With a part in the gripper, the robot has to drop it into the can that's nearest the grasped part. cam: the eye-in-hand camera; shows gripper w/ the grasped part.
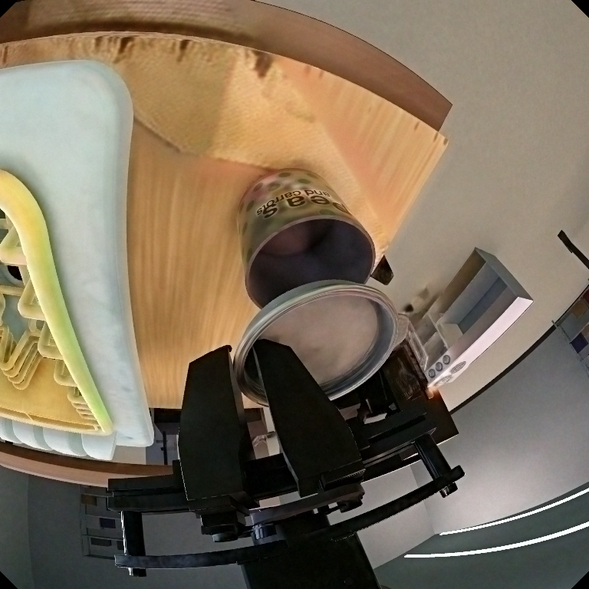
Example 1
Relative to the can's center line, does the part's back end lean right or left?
Right
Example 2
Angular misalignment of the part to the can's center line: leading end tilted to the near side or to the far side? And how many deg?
Far side, 8°
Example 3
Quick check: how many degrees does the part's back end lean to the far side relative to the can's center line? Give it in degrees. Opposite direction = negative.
-8
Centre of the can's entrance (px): (313, 275)
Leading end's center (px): (314, 343)
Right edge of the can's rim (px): (372, 253)
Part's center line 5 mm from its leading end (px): (319, 352)
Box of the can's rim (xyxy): [249, 219, 372, 317]
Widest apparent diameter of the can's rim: 128 px
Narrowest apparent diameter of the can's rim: 91 px
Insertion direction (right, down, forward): [-0.23, -0.71, 0.67]
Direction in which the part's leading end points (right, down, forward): [-0.28, -0.57, 0.77]
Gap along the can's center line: 34 mm
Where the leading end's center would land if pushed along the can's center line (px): (294, 283)
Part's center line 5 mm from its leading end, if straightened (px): (318, 354)
